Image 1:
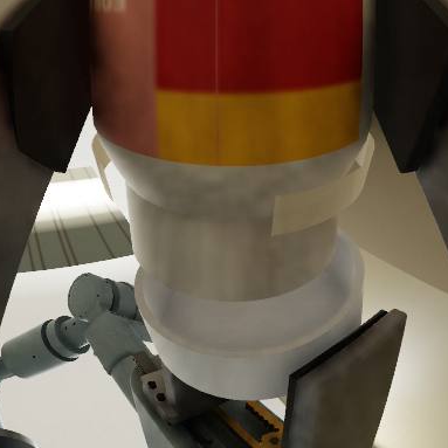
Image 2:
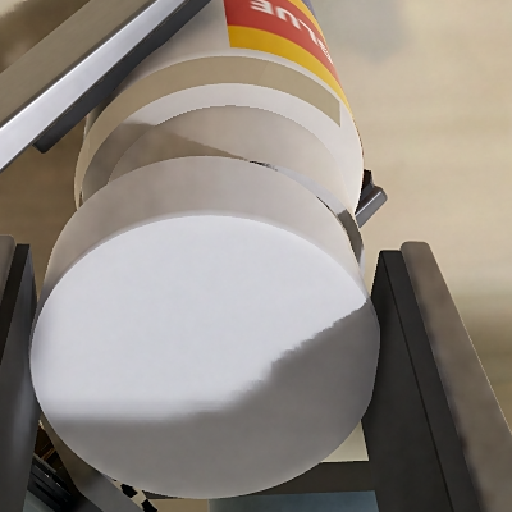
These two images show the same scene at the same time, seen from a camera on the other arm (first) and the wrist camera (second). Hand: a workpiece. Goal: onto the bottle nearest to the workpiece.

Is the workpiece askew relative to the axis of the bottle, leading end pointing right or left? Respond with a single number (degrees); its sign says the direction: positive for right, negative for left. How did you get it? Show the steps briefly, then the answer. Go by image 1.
Leading end at (247, 269)
10 mm back along its center line: (252, 296)
If it were straight, that would be at (247, 299)
The difference has a component of 4.9 px right
At about 4.2 px/mm, that's 4.9 / 4.2 = 1.2 mm
Its rear end leans asin(1.2 / 10) = 7° that way, so its leading end points left
Answer: -7
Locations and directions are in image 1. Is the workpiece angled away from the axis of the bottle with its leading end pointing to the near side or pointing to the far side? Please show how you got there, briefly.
Leading end at (247, 269)
10 mm back along its center line: (252, 296)
If it were straight, that would be at (247, 299)
The difference has a component of 2.1 px to the far side
At about 2.55 px/mm, that's 2.1 / 2.55 = 0.8 mm
Its rear end leans asin(0.8 / 10) = 5° that way, so its leading end points to the near side
Answer: Near side
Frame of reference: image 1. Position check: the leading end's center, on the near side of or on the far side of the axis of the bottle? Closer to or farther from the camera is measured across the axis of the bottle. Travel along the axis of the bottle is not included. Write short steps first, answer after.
Image 1: leading end at (247, 269), bottle at (234, 237)
Image 2: leading end at (201, 302), bottle at (230, 278)
Let g be the gap along the axis, d the offset away from image 1's camera, and s the offset to the right in image 1
s ≈ 3.0 mm
In image 1 it looks 7.8 mm out along the axis: 0.84 g - 0.55 d + 0.01 s = 7.8
In image 2 it looks -5.1 mm across the axis (right is positive): 0.87 d - 0.5 s = -5.1
Solving: g = 6.5 mm, d = -4.1 mm
Answer: Near side
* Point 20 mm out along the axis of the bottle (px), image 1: (235, 298)
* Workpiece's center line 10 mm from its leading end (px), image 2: (203, 336)
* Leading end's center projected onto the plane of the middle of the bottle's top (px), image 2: (200, 278)
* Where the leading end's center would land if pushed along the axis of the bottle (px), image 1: (247, 247)
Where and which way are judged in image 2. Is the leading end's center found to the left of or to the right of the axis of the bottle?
Left
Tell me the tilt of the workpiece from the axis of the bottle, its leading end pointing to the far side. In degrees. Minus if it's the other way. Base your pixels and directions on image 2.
8
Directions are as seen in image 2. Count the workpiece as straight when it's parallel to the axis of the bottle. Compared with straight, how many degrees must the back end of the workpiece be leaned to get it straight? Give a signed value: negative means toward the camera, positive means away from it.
+8°
